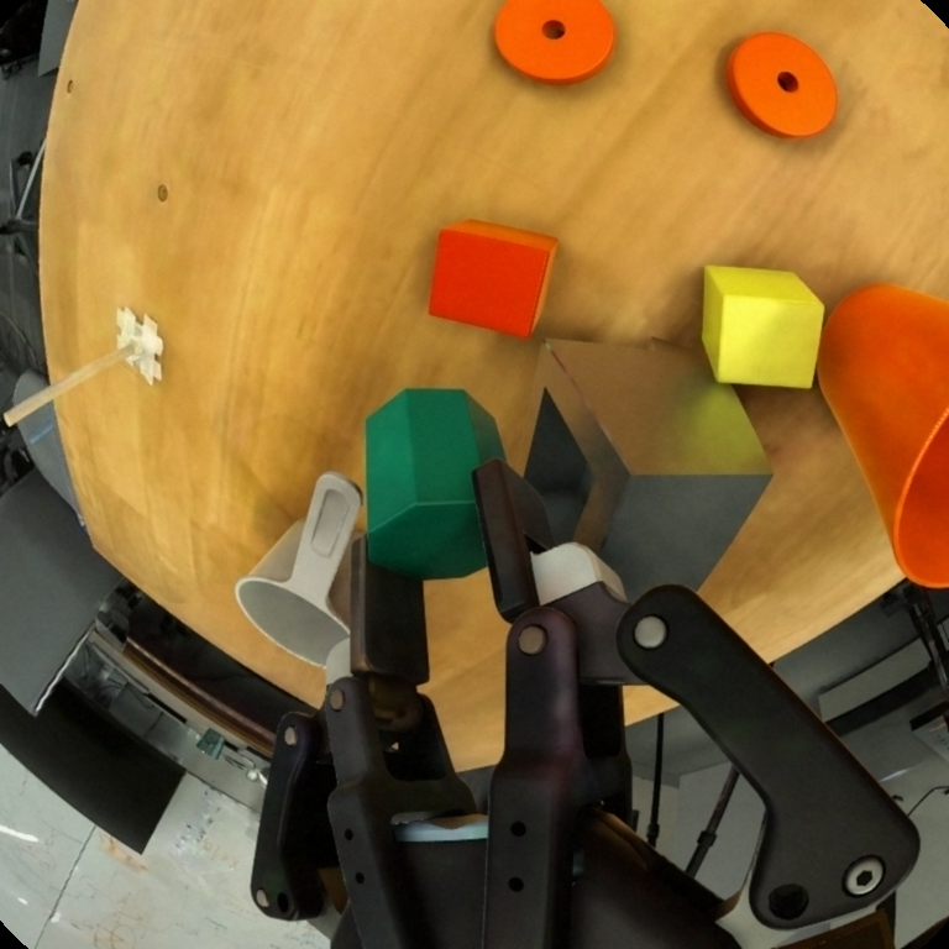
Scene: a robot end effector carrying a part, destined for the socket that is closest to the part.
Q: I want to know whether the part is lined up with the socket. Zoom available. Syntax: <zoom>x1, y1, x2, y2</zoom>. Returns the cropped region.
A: <zoom>340, 300, 710, 670</zoom>
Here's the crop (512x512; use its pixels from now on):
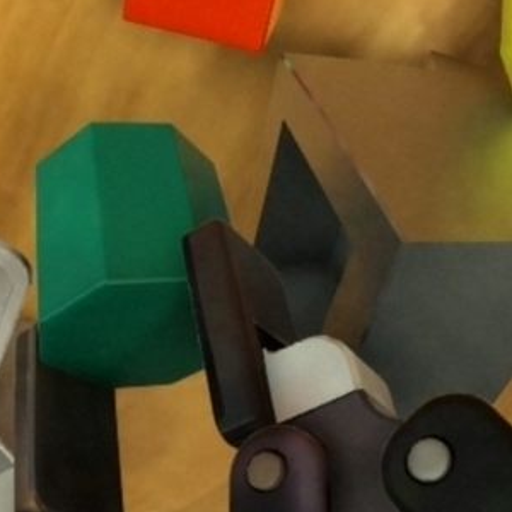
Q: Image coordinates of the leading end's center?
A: (224, 255)
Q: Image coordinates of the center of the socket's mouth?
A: (289, 257)
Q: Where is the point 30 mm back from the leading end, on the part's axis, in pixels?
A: (74, 259)
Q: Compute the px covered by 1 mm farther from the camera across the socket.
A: 1.7
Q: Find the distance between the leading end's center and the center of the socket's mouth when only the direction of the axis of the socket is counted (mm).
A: 13.1 mm
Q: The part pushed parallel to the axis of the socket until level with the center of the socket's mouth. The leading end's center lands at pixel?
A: (286, 254)
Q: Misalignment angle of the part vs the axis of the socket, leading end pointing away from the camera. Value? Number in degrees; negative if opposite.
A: +3
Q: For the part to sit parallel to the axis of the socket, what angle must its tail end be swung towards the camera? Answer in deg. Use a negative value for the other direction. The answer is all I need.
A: -3
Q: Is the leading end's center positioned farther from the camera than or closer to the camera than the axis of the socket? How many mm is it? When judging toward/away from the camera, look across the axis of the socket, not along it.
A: farther, 2.0 mm
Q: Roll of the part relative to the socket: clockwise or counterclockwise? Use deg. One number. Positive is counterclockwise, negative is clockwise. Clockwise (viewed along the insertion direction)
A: -11
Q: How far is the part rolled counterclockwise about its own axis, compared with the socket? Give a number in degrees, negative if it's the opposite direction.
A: -11
